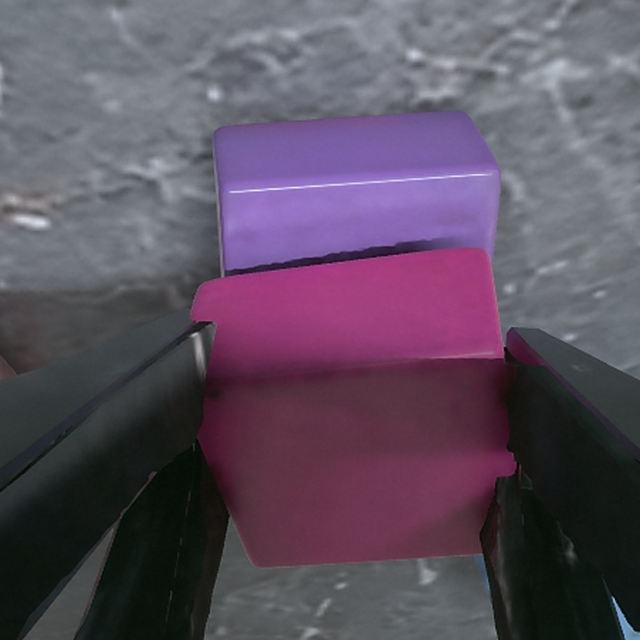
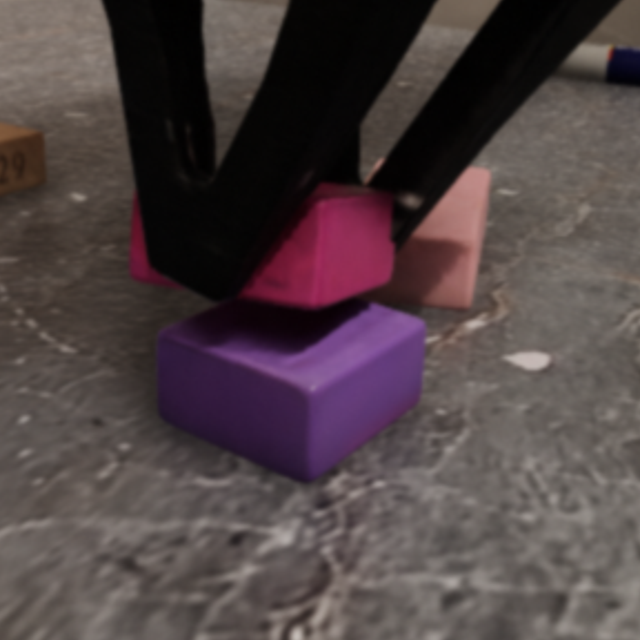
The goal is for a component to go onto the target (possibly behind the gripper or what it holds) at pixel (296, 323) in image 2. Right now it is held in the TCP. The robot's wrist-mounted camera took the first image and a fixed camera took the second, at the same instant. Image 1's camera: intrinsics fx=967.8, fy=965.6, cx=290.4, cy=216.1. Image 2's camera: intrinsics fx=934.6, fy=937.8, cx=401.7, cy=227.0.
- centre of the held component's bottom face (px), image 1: (364, 363)
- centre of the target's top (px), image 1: (361, 292)
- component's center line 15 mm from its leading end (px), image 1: (362, 473)
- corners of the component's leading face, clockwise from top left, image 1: (195, 276), (488, 239), (515, 440), (264, 462)
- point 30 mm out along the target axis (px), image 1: (424, 498)
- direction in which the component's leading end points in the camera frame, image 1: [0.08, -0.60, 0.80]
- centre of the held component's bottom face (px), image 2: (267, 283)
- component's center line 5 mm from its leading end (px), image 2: (269, 250)
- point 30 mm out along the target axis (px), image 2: (302, 129)
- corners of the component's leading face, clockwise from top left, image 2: (124, 281), (229, 260), (392, 284), (316, 312)
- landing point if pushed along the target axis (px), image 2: (266, 311)
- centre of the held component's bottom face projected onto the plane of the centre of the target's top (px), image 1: (356, 336)

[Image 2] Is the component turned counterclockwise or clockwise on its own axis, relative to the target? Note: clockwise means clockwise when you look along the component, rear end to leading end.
counterclockwise

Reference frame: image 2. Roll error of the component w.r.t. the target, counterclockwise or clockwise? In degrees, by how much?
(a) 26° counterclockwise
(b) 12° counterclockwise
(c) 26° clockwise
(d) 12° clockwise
b

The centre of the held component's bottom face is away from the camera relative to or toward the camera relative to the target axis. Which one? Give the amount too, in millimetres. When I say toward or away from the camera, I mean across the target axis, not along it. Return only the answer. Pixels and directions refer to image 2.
away, 4 mm

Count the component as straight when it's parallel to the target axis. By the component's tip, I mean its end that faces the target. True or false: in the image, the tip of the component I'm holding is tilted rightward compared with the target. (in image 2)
False

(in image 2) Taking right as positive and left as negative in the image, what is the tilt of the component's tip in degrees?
-3°

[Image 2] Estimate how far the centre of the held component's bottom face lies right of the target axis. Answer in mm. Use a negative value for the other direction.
-5

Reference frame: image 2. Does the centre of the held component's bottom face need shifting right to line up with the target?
yes

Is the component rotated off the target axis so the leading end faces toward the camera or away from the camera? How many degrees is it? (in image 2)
toward, 12°

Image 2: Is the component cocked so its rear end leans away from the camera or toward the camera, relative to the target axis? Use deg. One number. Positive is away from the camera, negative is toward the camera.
12

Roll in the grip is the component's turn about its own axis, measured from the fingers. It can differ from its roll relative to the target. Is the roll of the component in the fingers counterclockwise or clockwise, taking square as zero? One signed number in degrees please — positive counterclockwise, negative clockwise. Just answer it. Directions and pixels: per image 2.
11

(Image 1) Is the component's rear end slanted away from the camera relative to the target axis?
yes

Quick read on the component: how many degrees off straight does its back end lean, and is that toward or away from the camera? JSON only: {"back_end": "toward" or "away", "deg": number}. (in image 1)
{"back_end": "away", "deg": 3}
